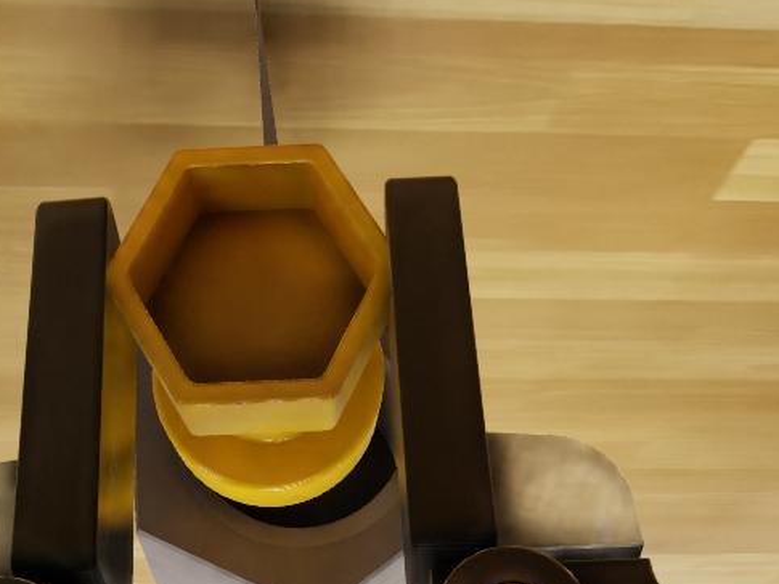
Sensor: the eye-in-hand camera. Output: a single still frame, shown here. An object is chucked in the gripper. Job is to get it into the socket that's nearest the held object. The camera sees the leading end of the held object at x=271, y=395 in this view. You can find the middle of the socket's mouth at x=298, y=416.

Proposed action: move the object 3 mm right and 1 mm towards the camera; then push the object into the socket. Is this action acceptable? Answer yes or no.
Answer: No. Tilt the object's back end 9.8° away from the camera, pivoting on its leading end. Then make that move, and push it straight in.
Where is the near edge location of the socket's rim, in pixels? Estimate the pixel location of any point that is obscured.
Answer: x=306, y=527
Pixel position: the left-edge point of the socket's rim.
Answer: x=189, y=424
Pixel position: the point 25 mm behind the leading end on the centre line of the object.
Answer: x=266, y=357
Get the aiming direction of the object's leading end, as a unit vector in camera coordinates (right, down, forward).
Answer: [0.01, 0.41, 0.91]
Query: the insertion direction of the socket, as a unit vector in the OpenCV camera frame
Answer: [0.02, 0.56, 0.83]
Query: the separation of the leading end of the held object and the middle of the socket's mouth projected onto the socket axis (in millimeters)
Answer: 5
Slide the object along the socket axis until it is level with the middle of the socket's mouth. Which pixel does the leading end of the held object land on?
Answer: x=272, y=408
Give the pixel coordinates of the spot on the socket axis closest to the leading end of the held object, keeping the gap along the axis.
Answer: x=297, y=404
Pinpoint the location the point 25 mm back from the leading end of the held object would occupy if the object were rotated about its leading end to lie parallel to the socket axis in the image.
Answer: x=265, y=322
